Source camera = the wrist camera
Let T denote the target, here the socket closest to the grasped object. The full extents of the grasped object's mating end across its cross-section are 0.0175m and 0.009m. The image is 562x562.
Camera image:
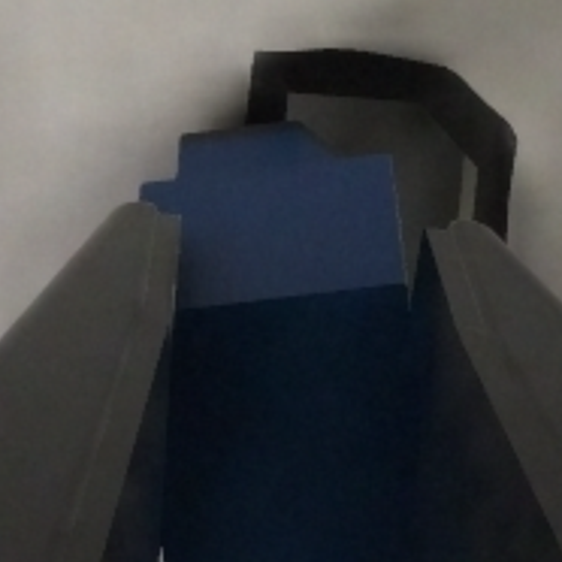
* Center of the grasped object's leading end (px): [292, 285]
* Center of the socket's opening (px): [371, 273]
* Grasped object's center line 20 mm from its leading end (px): [296, 470]
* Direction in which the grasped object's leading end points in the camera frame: [0.03, -0.27, 0.96]
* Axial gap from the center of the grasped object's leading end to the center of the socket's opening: 1.9 mm
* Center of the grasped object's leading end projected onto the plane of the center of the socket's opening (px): [292, 272]
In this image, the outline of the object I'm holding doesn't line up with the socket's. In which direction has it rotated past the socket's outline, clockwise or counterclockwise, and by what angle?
Counterclockwise, 12°.
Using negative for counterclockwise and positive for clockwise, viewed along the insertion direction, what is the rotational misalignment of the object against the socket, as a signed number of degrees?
-12°
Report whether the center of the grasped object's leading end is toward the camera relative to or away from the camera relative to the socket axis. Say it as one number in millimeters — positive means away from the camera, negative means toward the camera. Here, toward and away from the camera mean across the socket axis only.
-0.3
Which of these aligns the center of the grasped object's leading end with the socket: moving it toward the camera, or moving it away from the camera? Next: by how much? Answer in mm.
Away, 0.3 mm
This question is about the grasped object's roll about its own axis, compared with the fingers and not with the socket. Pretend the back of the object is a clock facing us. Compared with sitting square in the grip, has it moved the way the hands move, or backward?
It has moved backward, 11°.
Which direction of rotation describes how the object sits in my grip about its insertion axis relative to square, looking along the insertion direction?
Counterclockwise
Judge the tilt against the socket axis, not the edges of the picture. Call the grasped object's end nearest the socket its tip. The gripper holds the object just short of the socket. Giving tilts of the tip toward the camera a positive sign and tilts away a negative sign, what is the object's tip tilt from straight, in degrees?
+4°
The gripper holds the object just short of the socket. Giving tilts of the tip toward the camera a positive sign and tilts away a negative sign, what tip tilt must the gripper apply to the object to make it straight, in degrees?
-4°
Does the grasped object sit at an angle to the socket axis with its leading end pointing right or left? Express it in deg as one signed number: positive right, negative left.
0
